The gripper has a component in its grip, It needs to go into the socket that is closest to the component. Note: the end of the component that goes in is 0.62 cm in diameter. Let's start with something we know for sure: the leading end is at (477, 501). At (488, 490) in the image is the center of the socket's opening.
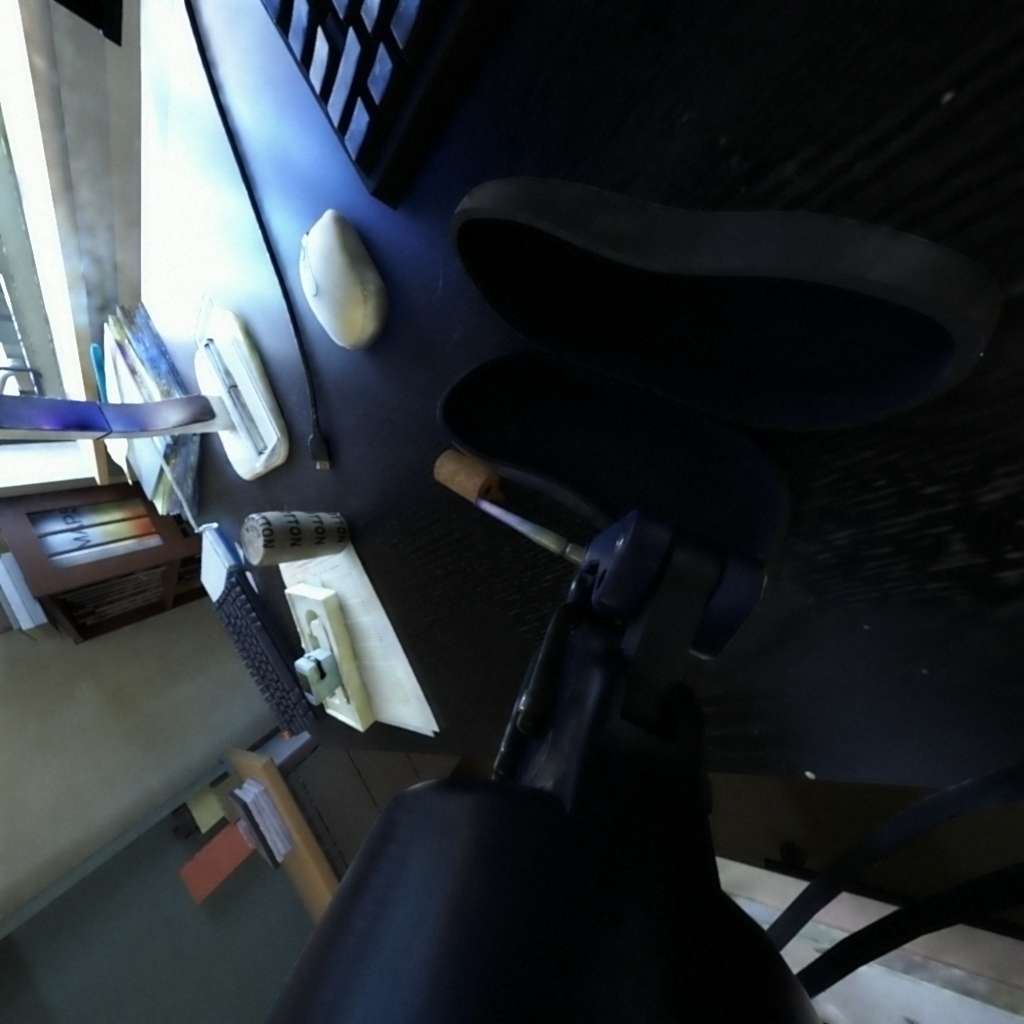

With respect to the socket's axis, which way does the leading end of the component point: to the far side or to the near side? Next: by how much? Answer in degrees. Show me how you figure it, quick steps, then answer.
If it were straight, the component would be seen about 63° from end-on
It's seen about 66° from end-on
Its back end leans 66 - 63 = 3° to the far side, so its leading end points to the near side
Answer: near side, 3°

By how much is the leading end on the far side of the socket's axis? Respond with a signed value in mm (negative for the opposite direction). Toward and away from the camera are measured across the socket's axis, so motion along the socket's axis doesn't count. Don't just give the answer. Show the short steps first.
Leading end at (477, 501), socket at (488, 490)
Gap along the axis ≈ 1.2 mm
Pushed straight in, it lands at (475, 500)
Its miss has a component of 5.5 px to the near side
Scale that way ≈ 0.74 px/mm
Offset = 5.5 / 0.74 = 7.4 mm
Answer: -7.4

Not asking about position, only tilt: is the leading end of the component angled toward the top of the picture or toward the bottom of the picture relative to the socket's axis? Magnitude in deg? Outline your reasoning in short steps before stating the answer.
Leading end at (477, 501)
50 mm back along its center line: (548, 539)
If it were straight, that would be at (545, 543)
The difference has a component of 5.0 px toward the top of the picture
At about 1.79 px/mm, that's 5.0 / 1.79 = 2.8 mm
Its back end leans asin(2.8 / 50) = 3° that way, so its leading end points toward the bottom of the picture
Answer: down, 3°

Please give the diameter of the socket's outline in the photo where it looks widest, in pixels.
13 px

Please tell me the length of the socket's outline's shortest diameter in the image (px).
6 px

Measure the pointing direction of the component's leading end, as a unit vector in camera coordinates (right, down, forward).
[-0.84, -0.44, 0.31]

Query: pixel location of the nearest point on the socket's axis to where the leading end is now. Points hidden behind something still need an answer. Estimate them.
(489, 491)
